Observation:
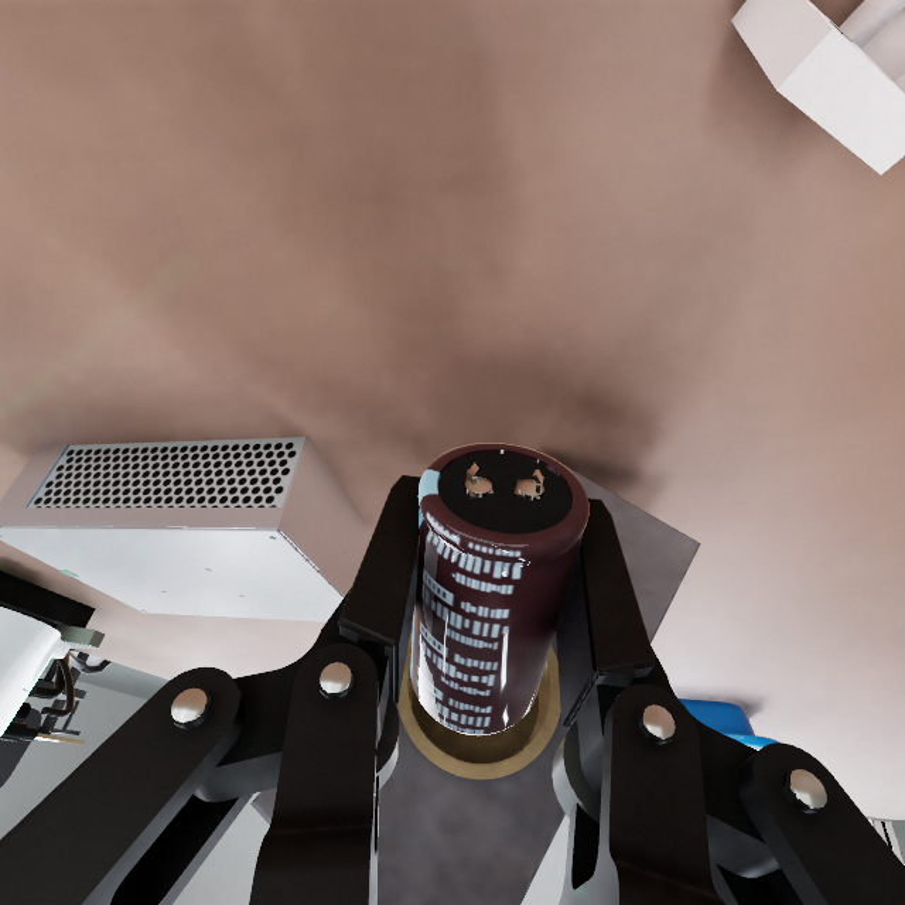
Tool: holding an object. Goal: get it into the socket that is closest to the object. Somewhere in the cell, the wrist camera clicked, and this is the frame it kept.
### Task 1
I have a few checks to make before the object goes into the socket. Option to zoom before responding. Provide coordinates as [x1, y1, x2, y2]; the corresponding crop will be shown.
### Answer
[210, 460, 650, 900]
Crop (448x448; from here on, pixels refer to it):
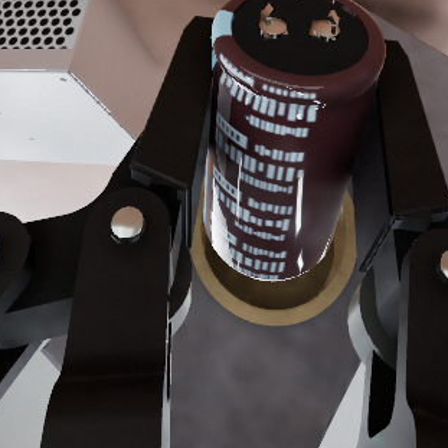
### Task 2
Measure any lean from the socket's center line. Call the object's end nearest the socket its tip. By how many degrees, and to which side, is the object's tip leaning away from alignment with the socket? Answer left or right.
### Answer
3 degrees, left
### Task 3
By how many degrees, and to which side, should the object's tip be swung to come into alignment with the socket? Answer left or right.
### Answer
3 degrees, right
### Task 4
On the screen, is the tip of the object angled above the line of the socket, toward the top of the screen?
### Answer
No
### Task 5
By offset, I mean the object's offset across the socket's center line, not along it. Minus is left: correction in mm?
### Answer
1.8 mm
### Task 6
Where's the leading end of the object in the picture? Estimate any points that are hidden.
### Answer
(268, 217)
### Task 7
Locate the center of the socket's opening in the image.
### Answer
(273, 225)
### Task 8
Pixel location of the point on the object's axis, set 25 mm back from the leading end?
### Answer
(278, 152)
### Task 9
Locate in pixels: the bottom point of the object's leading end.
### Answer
(272, 283)
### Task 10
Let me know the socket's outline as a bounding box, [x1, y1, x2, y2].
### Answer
[200, 153, 346, 309]
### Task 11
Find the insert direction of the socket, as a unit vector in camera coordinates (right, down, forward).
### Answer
[-0.01, 0.58, 0.82]
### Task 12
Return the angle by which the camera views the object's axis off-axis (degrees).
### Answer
33
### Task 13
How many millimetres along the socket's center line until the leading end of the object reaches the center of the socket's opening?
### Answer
Hard to tell from nearly end-on: about 5 to 21 mm. A look from the side would help.
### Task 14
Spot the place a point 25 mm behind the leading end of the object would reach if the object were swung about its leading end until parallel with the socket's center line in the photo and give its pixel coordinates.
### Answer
(274, 191)
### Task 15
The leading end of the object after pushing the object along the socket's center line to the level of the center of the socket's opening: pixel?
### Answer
(266, 224)
